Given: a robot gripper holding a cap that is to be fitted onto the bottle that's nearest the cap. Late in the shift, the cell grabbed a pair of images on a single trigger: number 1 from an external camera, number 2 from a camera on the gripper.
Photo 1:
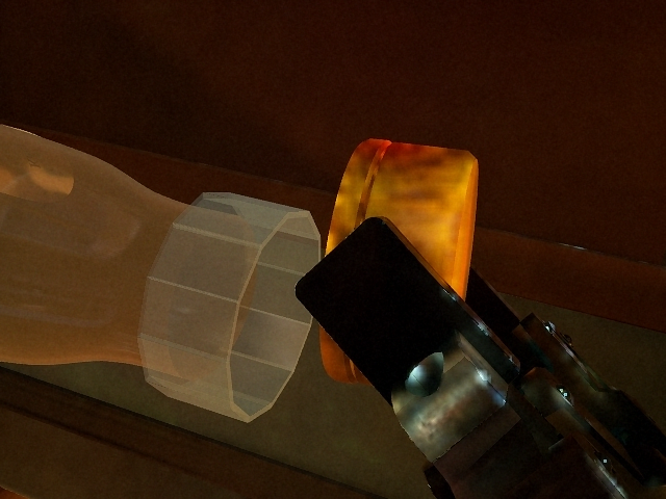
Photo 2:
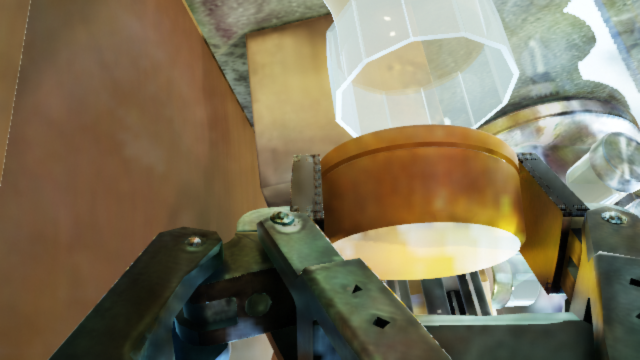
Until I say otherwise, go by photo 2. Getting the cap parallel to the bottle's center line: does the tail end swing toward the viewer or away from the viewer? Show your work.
If it were straight, the cap would be seen about 61° from end-on
It's seen about 65° from end-on
Its tail end leans 65 - 61 = 4° away from the viewer, so its leading end points toward the viewer
=> toward

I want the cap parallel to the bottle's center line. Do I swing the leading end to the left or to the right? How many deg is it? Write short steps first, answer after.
Leading end at (413, 171)
20 mm back along its center line: (419, 241)
If it were straight, that would be at (428, 238)
The difference has a component of 10.2 px to the left
At about 3.94 px/mm, that's 10.2 / 3.94 = 2.6 mm
Its tail end leans asin(2.6 / 20) = 7° that way, so its leading end points to the right
=> 7° left

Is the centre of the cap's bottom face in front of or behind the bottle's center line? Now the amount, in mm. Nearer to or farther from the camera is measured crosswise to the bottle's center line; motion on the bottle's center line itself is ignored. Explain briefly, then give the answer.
Photo 2: leading end at (413, 171), bottle at (425, 98)
Photo 1: leading end at (352, 259), bottle at (280, 315)
Let g be the gap along the axis, d the offset away from photo 2's camera, and s the offset to the right in photo 2
s ≈ -7.5 mm
In photo 2 it looks 18.1 mm out along the axis: 0.82 g + 0.58 d + 0.02 s = 18.1
In photo 1 it looks -15.8 mm across the axis (down is positive): -0.88 d + 0.48 s = -15.8
Solving: g = 12.5 mm, d = 13.9 mm
=> 13.9 mm behind

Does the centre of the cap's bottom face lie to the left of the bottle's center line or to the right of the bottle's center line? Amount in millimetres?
7.5 mm left
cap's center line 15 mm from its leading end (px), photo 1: (420, 268)
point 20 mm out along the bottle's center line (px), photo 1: (365, 339)
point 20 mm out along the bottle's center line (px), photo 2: (442, 163)
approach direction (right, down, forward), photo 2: [-0.12, -0.86, 0.49]
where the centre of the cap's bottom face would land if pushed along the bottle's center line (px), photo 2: (404, 133)
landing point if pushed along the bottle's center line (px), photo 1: (299, 246)

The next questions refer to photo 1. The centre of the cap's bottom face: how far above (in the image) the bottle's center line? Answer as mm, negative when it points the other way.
15.8

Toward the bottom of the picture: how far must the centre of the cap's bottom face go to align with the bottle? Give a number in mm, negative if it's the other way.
15.8
